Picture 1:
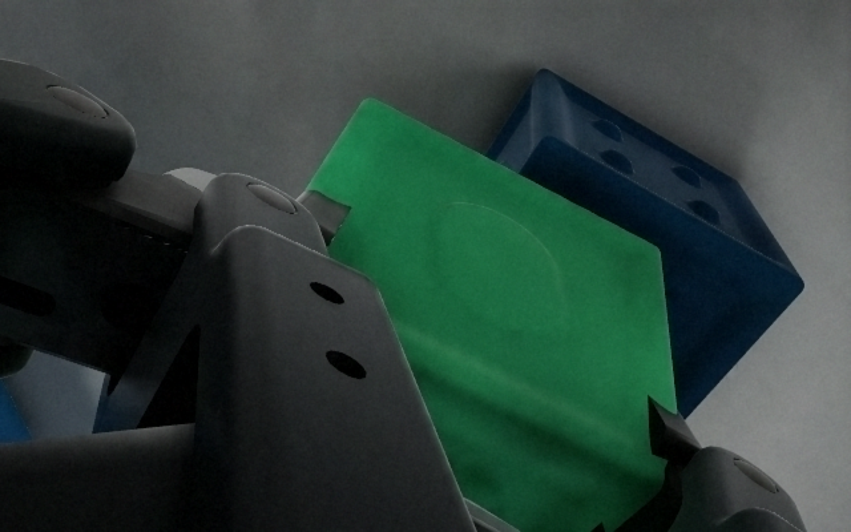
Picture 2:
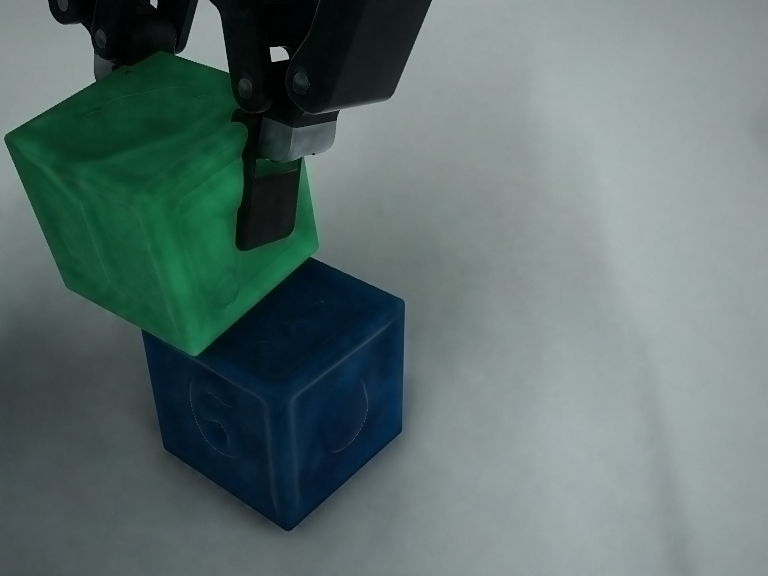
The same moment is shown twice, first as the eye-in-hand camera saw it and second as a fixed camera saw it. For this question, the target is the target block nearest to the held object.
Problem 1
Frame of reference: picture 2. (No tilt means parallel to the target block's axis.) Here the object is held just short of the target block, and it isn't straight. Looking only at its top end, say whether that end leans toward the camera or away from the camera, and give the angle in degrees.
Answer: Toward the camera, 6°

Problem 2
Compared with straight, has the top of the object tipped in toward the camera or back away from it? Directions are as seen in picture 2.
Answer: It has tipped 6 degrees in toward the camera.

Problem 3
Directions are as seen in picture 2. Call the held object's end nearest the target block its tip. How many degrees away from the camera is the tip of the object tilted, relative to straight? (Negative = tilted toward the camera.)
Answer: 6°

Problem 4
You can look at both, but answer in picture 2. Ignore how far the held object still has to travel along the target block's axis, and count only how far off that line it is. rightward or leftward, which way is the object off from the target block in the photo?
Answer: leftward

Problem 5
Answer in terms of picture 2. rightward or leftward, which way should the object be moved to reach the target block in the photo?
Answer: rightward

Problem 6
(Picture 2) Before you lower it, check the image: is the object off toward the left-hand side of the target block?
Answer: Yes

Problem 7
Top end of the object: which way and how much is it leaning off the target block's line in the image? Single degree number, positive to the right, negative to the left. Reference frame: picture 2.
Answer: -6°

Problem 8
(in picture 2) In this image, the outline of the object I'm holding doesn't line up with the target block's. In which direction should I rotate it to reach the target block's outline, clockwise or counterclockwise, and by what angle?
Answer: Clockwise, 2°.

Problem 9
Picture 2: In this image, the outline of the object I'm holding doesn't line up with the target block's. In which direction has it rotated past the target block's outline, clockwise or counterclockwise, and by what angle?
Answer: Counterclockwise, 2°.

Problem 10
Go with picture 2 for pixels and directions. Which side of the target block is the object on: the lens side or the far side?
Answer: the far side

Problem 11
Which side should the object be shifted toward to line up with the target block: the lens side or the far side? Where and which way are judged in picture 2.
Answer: the lens side
